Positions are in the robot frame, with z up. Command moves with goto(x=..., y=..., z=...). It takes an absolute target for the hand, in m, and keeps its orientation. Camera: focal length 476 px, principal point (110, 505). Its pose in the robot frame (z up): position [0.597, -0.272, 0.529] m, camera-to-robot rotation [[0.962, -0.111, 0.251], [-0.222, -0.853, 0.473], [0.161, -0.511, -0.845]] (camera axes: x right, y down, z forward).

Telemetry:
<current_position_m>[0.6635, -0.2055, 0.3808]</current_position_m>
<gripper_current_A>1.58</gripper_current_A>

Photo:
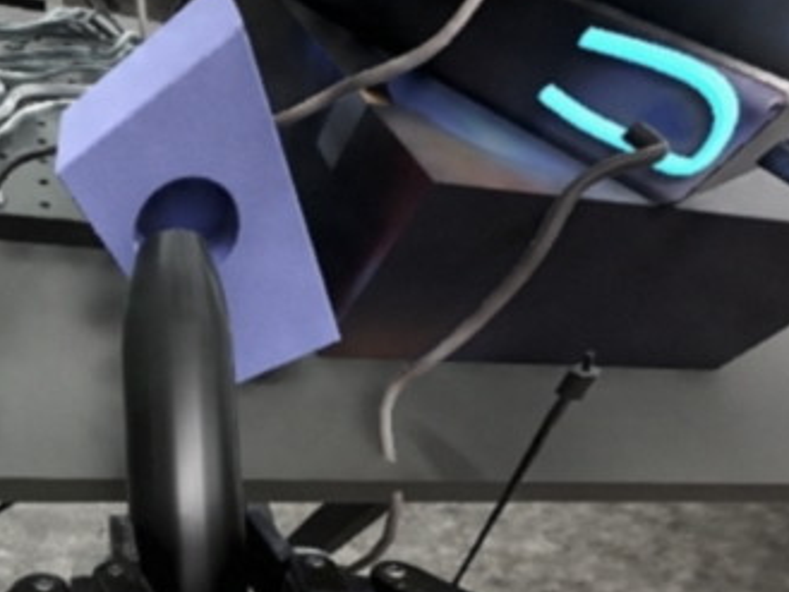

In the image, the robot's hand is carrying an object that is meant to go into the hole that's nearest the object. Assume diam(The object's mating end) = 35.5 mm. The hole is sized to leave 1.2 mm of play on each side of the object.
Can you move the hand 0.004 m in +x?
goto(x=0.6675, y=-0.2055, z=0.3808)
